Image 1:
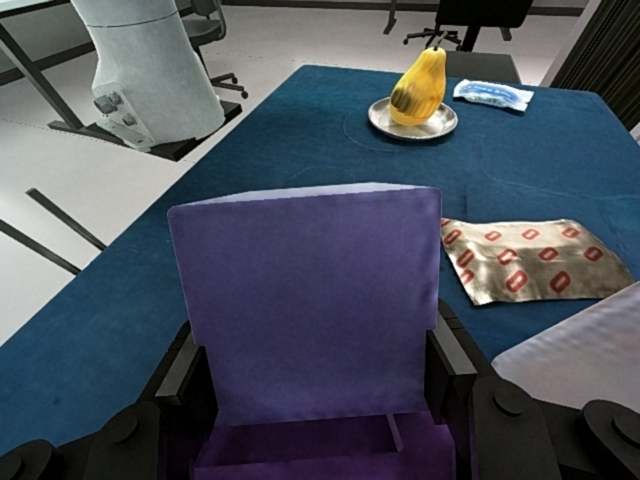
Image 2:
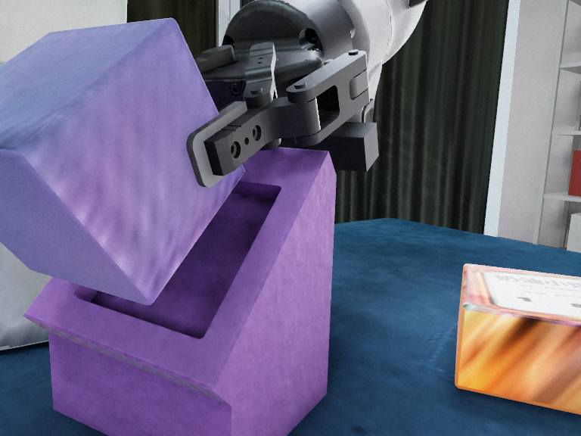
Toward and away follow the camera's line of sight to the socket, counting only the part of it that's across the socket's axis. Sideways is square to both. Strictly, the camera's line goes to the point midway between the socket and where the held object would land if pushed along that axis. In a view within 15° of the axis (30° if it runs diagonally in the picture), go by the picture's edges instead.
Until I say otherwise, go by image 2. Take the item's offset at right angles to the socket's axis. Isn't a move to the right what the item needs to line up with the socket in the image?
Yes

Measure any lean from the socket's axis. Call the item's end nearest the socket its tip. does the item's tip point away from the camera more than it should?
no

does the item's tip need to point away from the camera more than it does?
yes

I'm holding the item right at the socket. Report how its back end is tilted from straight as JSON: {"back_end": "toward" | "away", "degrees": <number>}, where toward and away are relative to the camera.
{"back_end": "away", "degrees": 4}

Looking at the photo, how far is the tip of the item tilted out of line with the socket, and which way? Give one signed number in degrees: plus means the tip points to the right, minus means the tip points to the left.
-4°

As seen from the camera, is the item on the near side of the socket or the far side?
far

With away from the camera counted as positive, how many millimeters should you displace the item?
-10 mm

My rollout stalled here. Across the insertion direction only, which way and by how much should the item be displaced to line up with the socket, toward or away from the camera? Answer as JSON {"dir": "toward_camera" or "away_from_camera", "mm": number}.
{"dir": "toward_camera", "mm": 10}
